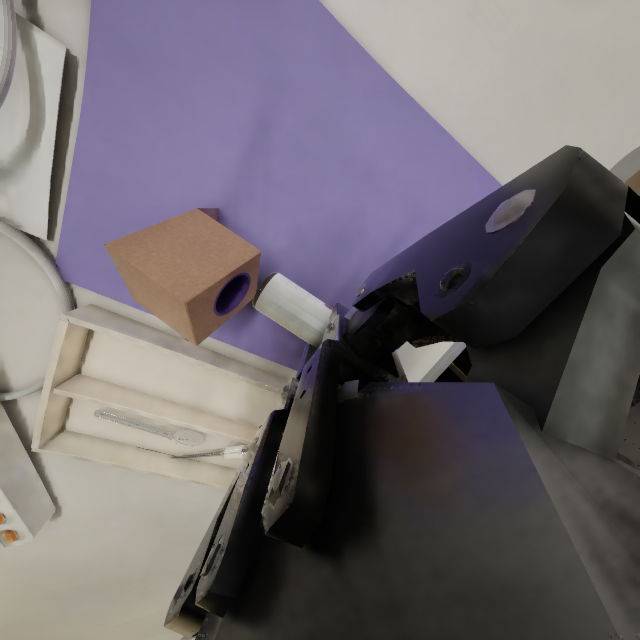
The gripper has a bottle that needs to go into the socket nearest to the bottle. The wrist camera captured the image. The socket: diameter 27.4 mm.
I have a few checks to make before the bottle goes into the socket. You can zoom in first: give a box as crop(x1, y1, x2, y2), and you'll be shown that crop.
crop(160, 210, 310, 360)
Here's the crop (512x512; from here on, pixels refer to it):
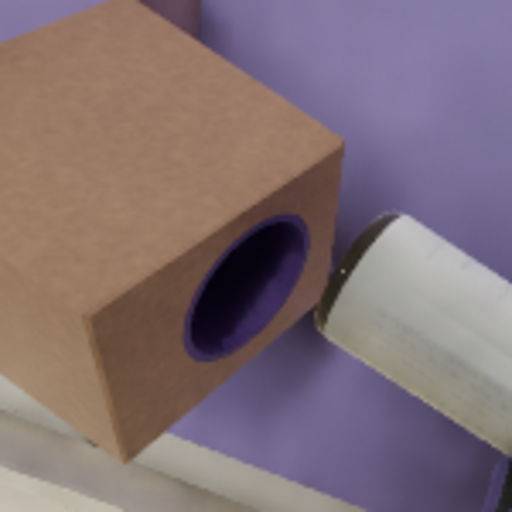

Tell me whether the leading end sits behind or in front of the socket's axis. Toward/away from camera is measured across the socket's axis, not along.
In front

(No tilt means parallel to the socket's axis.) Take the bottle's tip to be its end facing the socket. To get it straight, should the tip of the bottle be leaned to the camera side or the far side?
Lean it 8° to the far side.

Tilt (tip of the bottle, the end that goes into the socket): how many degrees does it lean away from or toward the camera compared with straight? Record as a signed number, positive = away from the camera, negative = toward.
-8°
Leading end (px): (353, 267)
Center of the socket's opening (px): (250, 289)
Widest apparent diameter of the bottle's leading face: 143 px
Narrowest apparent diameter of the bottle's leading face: 32 px
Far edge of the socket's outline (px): (279, 305)
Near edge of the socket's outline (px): (215, 270)
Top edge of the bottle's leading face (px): (393, 209)
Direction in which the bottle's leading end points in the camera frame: [-0.83, -0.55, -0.06]
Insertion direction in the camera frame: [-0.82, -0.56, 0.09]
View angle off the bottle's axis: 78 degrees
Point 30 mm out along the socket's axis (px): (389, 386)

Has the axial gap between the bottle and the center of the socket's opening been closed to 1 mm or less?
No
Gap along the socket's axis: 16 mm
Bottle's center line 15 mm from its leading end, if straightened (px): (427, 318)
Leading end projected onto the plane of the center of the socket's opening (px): (276, 215)
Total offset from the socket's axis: 15 mm
